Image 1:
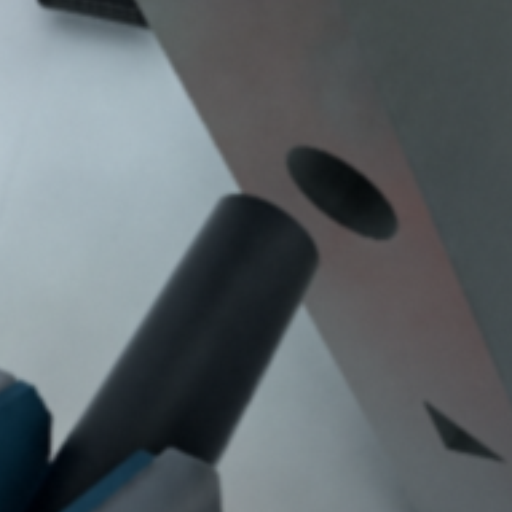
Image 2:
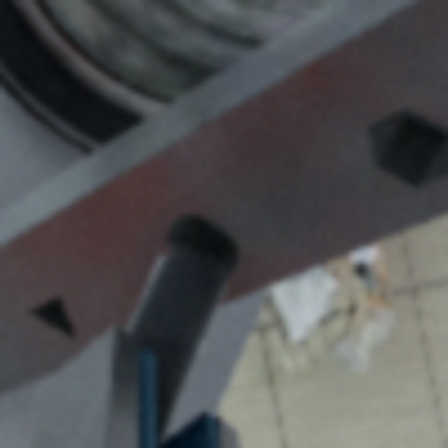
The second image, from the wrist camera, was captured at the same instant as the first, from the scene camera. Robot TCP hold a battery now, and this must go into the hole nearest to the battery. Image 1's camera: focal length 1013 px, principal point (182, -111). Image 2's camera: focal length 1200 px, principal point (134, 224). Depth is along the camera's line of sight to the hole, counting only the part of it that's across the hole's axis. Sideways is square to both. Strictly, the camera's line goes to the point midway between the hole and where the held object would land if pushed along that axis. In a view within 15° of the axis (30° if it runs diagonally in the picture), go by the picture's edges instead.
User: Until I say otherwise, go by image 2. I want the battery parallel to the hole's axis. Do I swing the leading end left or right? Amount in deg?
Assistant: Right, 9.4°

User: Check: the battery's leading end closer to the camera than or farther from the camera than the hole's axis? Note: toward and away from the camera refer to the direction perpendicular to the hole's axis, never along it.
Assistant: Closer

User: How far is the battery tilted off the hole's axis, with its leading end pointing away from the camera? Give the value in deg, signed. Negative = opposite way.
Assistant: -0.6

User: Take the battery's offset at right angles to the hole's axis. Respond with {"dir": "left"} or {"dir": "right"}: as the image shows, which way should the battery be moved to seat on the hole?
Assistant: {"dir": "left"}

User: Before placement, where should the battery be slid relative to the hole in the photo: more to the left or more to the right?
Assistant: It should be slid more to the left.
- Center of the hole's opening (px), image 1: (340, 193)
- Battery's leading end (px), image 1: (272, 224)
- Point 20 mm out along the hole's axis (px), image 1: (249, 324)
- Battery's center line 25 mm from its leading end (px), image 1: (163, 414)
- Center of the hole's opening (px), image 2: (202, 247)
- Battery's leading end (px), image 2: (195, 267)
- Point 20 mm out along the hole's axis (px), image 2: (156, 310)
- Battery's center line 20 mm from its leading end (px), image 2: (161, 345)
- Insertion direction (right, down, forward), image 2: [0.49, -0.60, 0.63]
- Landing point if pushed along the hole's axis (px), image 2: (219, 235)
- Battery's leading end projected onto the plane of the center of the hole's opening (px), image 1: (319, 159)
